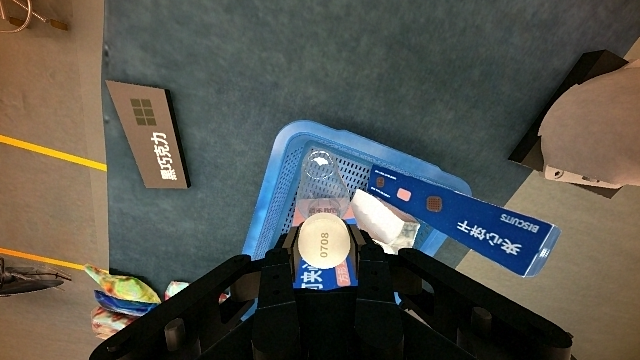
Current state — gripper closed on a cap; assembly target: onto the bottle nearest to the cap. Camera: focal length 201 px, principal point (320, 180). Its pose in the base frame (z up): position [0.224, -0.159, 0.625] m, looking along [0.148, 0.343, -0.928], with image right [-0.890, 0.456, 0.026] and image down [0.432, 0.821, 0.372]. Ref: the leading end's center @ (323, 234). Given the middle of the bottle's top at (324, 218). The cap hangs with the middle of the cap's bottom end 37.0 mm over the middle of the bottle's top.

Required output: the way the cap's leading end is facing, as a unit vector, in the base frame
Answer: [0.08, 0.20, -0.98]
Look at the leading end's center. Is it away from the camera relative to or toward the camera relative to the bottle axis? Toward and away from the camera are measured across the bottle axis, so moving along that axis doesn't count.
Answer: toward
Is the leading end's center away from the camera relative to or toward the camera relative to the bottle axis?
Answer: toward
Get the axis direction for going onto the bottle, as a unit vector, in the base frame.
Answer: [0.00, 0.00, -1.00]
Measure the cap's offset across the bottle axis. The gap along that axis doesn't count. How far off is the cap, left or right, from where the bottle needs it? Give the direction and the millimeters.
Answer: 2.1 mm left
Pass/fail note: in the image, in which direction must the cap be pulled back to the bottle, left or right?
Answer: Right
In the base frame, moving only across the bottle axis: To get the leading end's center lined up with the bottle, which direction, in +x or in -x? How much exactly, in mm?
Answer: +x, 1.9 mm
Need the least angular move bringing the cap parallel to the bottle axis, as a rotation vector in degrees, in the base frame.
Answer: [-12, 5, 0]
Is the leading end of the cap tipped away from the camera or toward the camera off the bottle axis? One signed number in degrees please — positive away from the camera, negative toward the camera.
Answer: 13
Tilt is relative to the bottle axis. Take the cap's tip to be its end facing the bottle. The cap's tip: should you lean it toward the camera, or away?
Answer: toward
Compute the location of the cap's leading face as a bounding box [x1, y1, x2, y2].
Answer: [300, 212, 347, 256]
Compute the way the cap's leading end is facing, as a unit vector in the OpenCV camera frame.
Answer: [0.00, -0.16, 0.99]
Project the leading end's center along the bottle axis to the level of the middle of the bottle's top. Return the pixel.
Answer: (322, 209)
